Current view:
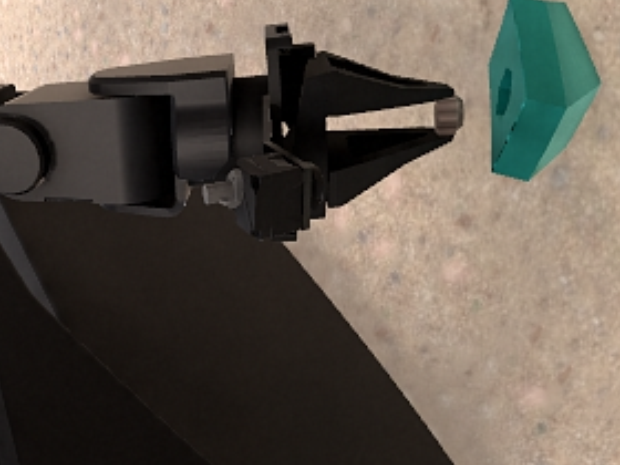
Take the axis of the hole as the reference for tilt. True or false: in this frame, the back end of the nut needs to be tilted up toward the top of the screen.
True

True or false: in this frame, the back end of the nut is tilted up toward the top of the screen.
False

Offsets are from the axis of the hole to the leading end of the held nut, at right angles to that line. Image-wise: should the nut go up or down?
Up

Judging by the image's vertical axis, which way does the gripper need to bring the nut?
Up
